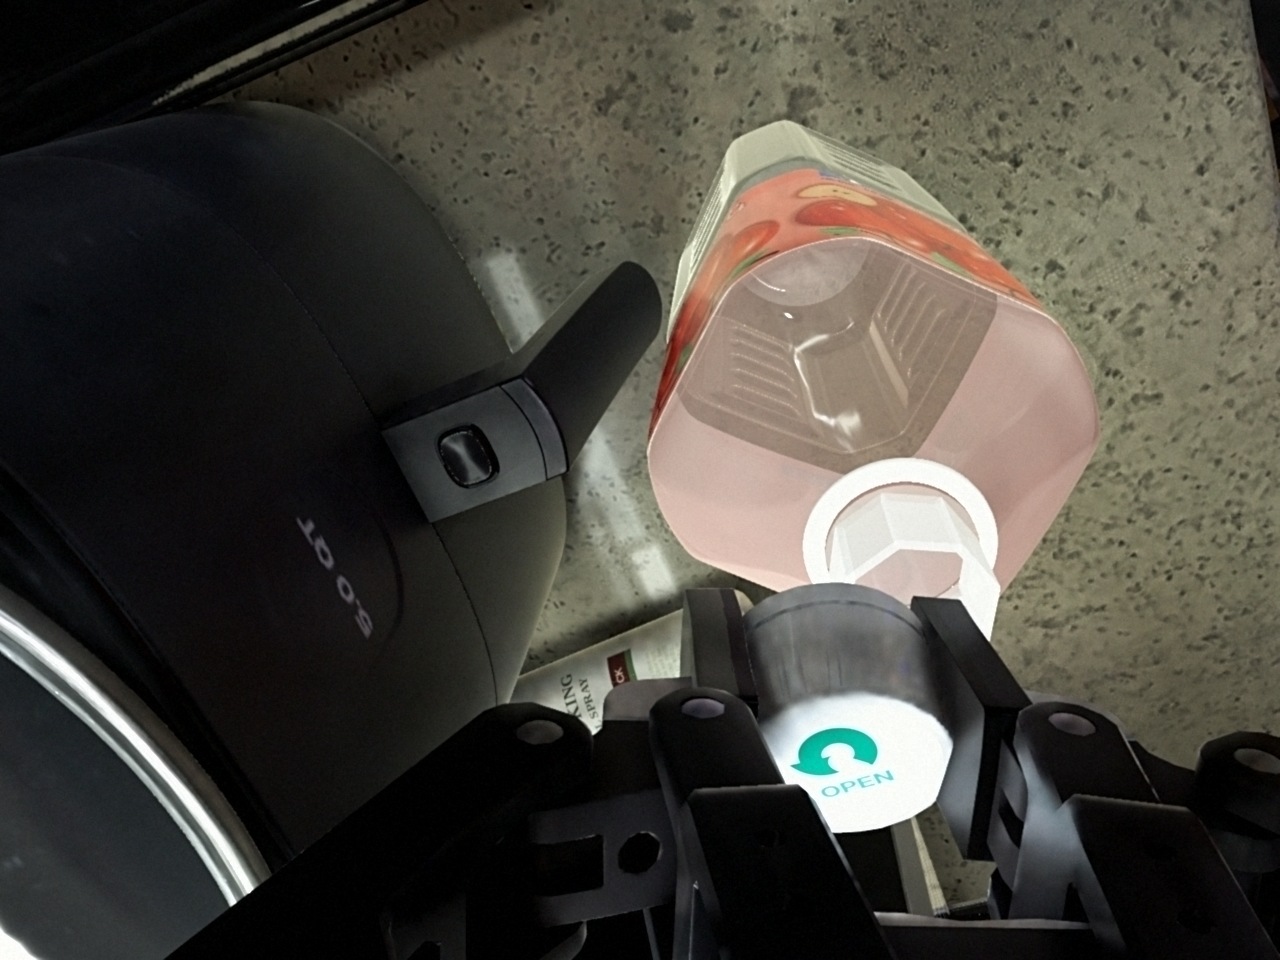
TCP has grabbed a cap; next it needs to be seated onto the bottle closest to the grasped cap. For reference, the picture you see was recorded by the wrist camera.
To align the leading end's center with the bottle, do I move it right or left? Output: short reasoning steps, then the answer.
Leading end at x=824, y=658, bottle at x=918, y=609
Gap along the axis ≈ 6.6 mm
Pushed straight on, it lands at x=820, y=635
Its miss has a component of 100.9 px left
Scale that way ≈ 6.48 px/mm
Offset = 100.9 / 6.48 = 15.6 mm
Final answer: right
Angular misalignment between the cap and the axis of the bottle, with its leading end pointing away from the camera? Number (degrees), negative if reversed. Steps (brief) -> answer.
Leading end at x=824, y=658
20 mm back along its center line: x=841, y=764
If it were straight, that would be at x=838, y=741
The difference has a component of 25.6 px away from the camera
At about 6.0 px/mm, that's 25.6 / 6.0 = 4.3 mm
Its tail end leans asin(4.3 / 20) = 12° that way, so its leading end points toward the camera
Final answer: -12
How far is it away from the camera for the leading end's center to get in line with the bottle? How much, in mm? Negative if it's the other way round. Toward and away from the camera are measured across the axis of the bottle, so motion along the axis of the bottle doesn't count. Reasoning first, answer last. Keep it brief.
Leading end at x=824, y=658, bottle at x=918, y=609
Gap along the axis ≈ 6.6 mm
Pushed straight on, it lands at x=820, y=635
Its miss has a component of 4.6 px away from the camera
Scale that way ≈ 5.48 px/mm
Offset = 4.6 / 5.48 = 0.8 mm
Final answer: -0.8
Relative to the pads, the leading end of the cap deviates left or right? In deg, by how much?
0°
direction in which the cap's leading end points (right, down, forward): [0.03, -0.59, 0.81]
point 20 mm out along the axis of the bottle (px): x=943, y=684
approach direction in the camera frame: [0.07, -0.40, 0.91]
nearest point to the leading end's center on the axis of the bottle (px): x=926, y=632
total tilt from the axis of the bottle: 12°
